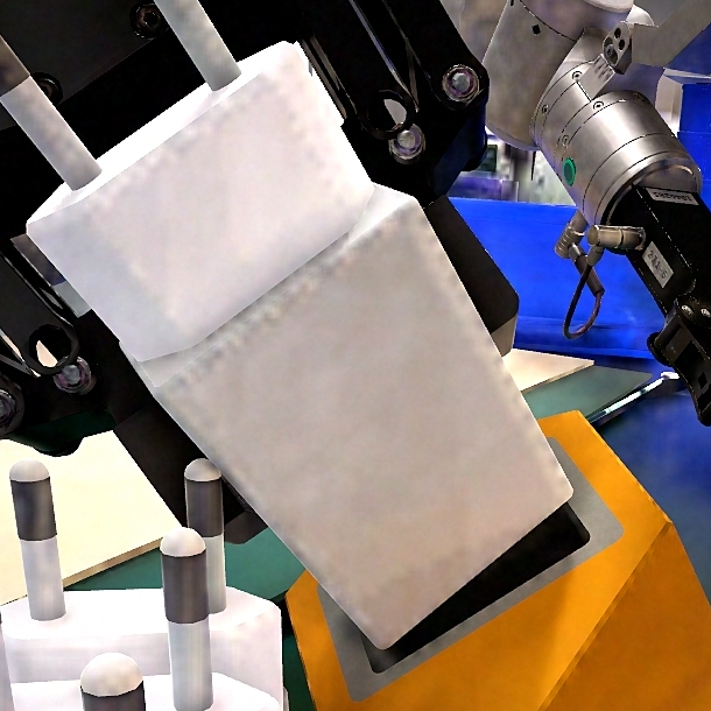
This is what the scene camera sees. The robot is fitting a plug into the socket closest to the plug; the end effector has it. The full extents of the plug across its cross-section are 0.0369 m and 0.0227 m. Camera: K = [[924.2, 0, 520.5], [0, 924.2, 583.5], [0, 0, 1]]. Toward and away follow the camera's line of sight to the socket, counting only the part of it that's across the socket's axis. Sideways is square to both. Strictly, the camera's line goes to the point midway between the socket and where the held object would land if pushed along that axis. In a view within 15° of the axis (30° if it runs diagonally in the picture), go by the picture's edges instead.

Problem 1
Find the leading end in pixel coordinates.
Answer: (448, 540)

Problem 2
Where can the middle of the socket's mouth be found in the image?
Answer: (459, 560)

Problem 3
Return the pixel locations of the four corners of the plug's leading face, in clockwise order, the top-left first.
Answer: (328, 583), (504, 441), (579, 494), (383, 656)

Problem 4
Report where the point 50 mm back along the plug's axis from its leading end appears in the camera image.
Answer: (252, 263)

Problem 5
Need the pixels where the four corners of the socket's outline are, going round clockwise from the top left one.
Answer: (340, 579), (534, 456), (593, 539), (374, 677)

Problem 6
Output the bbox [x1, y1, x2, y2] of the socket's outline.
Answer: [340, 456, 593, 677]

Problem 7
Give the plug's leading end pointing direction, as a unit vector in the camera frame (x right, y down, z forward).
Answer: [0.41, 0.62, 0.67]

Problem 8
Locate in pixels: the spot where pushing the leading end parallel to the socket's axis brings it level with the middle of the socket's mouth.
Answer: (460, 557)

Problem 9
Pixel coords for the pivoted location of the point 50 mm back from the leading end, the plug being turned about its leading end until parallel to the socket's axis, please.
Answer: (251, 271)

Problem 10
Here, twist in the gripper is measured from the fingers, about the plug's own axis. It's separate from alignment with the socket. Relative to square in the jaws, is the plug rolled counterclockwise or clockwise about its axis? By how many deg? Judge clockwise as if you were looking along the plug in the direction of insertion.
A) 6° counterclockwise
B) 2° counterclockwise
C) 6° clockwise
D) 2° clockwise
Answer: A

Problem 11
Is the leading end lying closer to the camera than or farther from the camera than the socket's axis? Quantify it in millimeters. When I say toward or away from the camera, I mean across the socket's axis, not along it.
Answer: farther, 0.5 mm

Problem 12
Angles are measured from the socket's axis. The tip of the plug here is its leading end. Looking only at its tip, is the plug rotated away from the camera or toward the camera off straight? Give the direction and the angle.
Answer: Toward the camera, 2°

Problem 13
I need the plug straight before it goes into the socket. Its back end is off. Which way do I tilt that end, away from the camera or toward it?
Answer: Toward the camera.

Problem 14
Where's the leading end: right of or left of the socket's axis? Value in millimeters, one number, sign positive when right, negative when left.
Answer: 0.5

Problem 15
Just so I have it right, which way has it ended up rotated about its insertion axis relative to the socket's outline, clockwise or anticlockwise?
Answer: Anticlockwise

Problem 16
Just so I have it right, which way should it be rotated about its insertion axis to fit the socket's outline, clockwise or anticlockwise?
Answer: Clockwise
